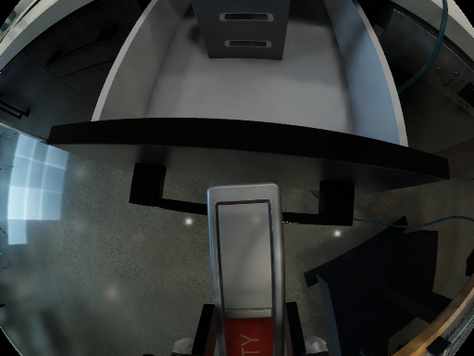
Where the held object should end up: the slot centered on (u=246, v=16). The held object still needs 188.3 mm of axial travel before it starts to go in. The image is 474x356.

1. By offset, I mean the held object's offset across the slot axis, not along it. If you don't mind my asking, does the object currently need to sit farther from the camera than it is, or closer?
farther
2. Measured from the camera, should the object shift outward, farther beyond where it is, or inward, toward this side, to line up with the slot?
Outward
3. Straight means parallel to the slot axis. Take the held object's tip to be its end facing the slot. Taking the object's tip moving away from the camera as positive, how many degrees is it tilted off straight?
3°
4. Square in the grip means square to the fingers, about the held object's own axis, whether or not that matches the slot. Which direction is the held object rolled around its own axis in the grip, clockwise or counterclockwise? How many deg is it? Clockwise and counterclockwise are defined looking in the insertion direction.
0°
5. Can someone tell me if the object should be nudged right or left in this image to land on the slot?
It should be nudged left.
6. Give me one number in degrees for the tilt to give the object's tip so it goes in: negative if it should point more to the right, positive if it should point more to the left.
-8°
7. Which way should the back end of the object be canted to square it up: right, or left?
It should be canted left.
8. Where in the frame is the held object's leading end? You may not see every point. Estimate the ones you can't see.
(242, 182)
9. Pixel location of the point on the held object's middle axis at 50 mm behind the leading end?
(247, 262)
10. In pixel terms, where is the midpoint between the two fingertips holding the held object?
(249, 309)
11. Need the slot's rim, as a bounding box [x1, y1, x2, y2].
[224, 13, 268, 20]
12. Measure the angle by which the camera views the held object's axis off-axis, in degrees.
80°
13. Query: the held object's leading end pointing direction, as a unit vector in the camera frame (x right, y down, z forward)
[-0.05, -0.98, 0.19]
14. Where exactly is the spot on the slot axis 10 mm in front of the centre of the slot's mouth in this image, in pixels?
(245, 21)
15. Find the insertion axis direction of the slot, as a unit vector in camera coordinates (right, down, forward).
[0.09, -0.99, 0.14]
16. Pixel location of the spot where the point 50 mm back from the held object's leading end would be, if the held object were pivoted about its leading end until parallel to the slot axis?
(235, 260)
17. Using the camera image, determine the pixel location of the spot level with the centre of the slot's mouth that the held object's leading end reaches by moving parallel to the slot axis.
(256, 6)
